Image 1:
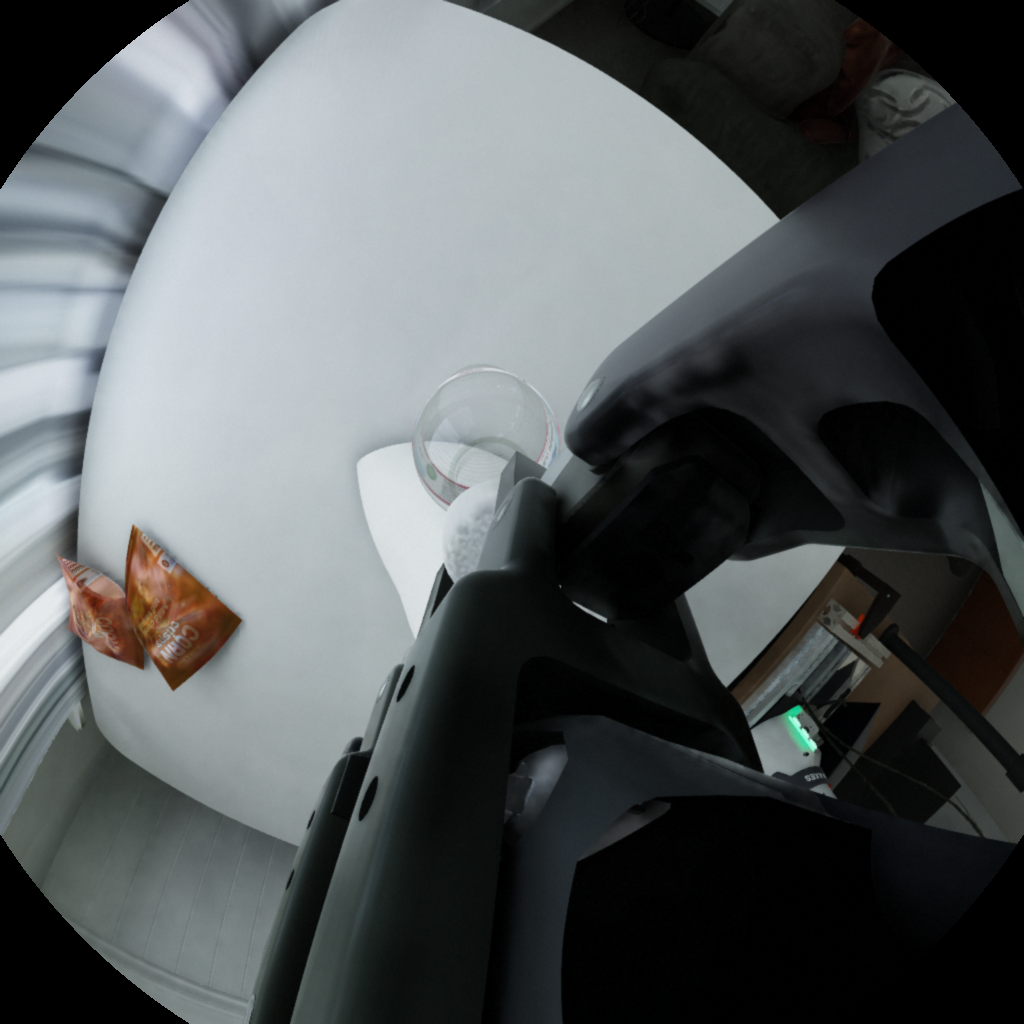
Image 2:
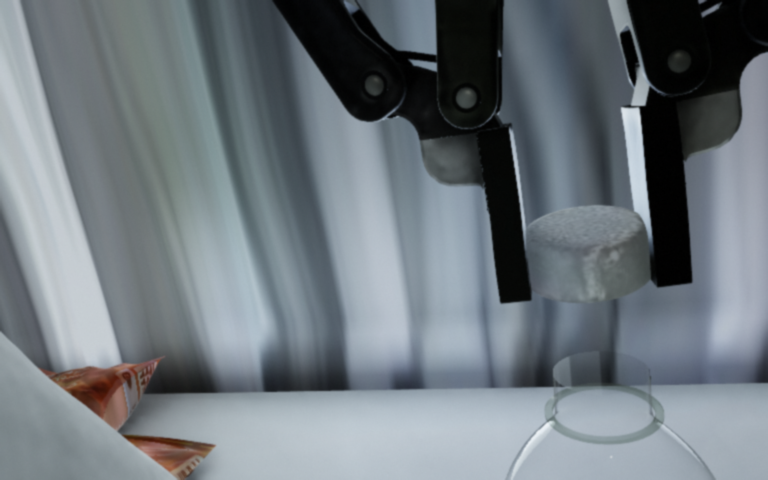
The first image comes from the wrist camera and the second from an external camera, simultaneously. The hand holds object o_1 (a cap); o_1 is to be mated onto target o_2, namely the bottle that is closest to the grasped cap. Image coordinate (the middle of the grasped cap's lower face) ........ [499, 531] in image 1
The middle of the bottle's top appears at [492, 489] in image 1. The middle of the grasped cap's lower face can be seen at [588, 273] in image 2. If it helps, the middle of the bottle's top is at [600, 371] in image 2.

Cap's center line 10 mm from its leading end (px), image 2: [583, 233]
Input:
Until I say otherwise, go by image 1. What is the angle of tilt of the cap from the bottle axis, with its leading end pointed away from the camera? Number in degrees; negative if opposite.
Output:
-7
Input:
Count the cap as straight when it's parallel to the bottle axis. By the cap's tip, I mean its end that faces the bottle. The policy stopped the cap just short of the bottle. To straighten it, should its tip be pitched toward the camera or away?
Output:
Its tip should be pitched away from the camera.
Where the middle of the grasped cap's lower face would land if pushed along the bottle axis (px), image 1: [494, 495]
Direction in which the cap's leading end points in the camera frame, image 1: [-0.17, -0.47, 0.87]
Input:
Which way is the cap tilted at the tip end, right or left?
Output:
Left
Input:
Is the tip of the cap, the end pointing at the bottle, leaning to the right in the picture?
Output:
No
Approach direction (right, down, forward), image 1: [-0.09, -0.38, 0.92]
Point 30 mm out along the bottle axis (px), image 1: [498, 531]
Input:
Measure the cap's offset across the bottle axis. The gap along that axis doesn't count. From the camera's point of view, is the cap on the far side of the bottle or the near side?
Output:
The far side
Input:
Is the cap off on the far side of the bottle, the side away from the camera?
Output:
Yes
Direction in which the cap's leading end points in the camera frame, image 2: [0.21, 0.91, 0.36]
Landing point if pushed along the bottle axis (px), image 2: [594, 374]
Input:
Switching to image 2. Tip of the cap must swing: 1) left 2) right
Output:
1
